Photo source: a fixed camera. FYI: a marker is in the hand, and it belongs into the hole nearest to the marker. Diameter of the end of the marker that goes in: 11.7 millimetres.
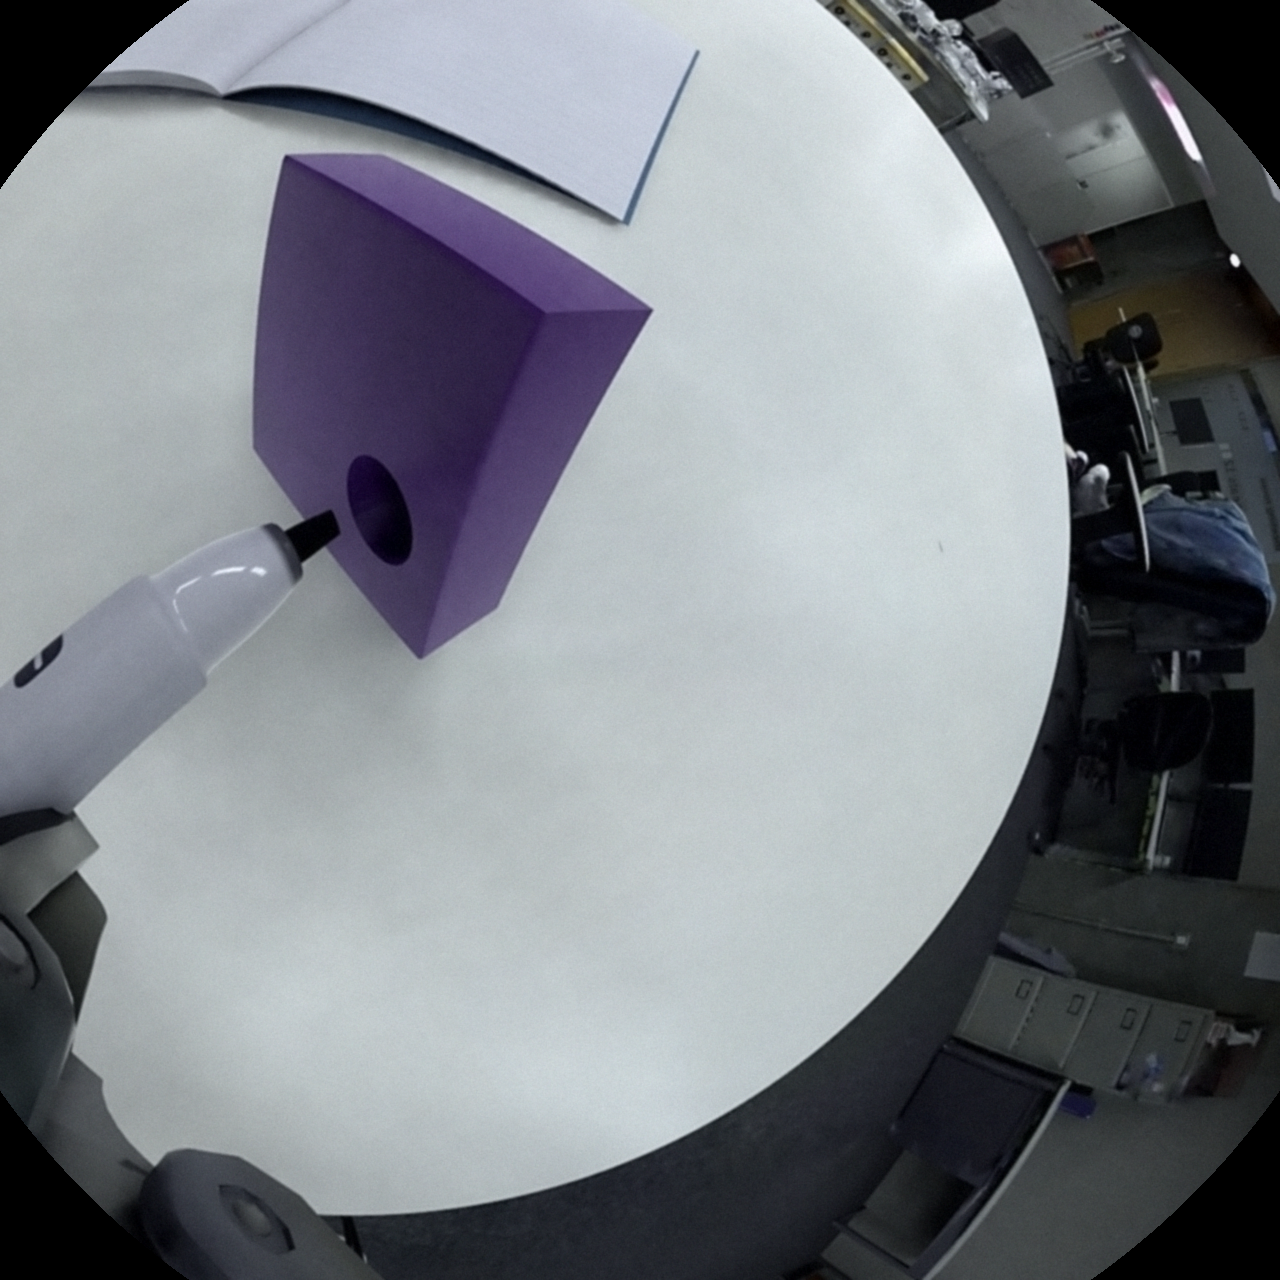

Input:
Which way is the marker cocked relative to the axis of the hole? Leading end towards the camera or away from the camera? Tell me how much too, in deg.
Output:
3° towards
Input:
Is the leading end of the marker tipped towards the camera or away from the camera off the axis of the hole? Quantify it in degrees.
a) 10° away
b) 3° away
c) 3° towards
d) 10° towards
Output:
c
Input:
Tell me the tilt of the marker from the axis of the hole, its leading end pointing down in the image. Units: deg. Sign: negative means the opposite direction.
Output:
-5
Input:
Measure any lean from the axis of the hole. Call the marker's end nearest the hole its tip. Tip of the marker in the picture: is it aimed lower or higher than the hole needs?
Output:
higher
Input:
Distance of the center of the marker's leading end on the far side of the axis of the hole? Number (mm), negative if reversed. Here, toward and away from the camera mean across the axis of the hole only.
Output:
2.2
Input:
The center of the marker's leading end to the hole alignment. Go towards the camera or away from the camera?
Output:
Towards
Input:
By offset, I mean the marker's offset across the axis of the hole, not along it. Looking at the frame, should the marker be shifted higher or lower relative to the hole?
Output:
Lower
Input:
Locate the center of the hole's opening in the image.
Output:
(377, 511)
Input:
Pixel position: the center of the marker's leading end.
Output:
(339, 519)
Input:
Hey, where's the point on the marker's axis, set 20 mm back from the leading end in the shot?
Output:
(216, 598)
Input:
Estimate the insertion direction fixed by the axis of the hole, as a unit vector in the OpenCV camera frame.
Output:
[0.53, -0.49, 0.69]
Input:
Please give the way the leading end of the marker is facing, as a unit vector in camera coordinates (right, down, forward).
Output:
[0.55, -0.56, 0.62]
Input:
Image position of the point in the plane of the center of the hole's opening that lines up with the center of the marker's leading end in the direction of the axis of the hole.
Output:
(367, 506)
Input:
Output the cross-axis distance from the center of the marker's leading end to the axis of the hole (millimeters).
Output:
2.5
